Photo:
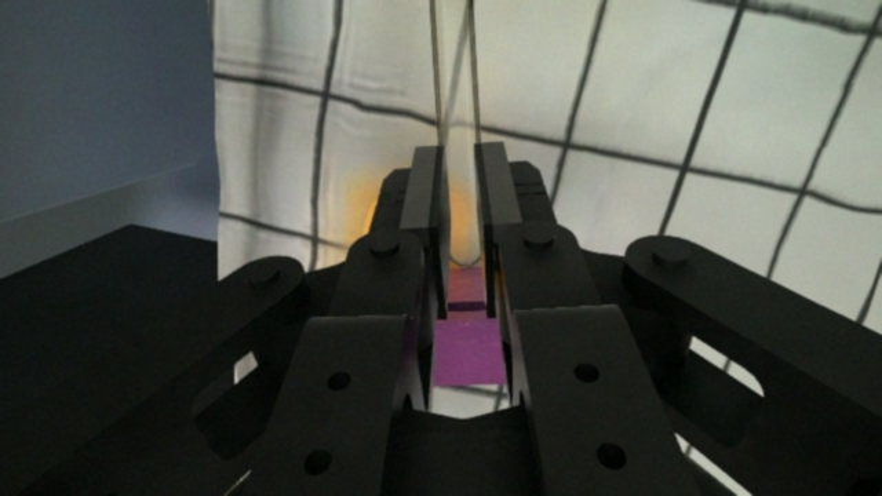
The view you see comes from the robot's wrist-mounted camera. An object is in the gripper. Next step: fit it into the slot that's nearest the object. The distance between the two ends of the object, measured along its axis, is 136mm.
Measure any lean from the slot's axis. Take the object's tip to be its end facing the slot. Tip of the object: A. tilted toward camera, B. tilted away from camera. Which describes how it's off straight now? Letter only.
B
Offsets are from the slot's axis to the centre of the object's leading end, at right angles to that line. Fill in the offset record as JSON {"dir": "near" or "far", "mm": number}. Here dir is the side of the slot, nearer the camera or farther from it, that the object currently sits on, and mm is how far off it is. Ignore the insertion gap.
{"dir": "near", "mm": 5.2}
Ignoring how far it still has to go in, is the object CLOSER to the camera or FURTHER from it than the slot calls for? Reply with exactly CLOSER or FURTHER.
CLOSER
